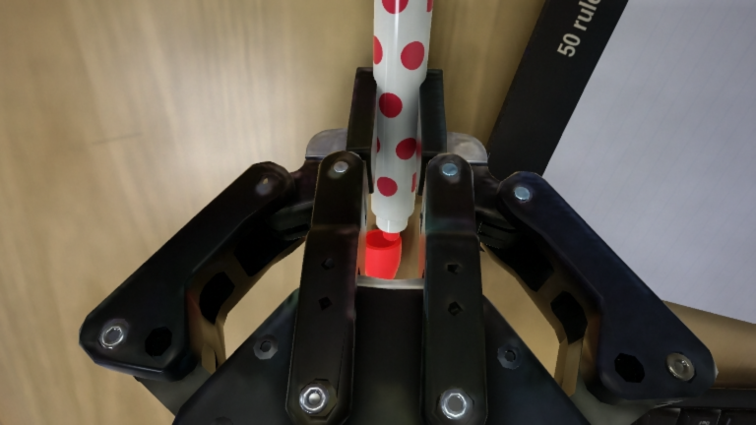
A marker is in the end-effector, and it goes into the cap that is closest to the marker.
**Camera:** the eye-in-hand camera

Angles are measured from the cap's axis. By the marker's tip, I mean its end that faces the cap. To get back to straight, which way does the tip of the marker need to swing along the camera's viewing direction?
Toward the camera

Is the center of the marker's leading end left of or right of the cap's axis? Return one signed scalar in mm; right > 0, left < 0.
+4.2

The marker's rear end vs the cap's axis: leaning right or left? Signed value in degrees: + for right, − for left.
+1

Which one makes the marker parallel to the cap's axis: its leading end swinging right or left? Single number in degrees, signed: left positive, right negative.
-1

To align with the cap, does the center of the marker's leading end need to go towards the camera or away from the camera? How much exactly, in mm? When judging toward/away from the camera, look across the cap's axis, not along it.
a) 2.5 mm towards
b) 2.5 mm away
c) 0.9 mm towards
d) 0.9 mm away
b

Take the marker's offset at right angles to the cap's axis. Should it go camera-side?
No.

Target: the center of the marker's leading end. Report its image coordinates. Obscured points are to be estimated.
(391, 237)

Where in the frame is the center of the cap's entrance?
(381, 239)

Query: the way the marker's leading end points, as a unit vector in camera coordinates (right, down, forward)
[-0.02, 0.80, 0.61]

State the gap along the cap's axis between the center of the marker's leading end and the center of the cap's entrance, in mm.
2.6

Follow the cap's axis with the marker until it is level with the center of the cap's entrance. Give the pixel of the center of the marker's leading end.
(390, 242)

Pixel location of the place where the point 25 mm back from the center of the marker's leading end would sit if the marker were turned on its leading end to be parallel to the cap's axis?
(392, 182)

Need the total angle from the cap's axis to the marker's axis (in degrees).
10
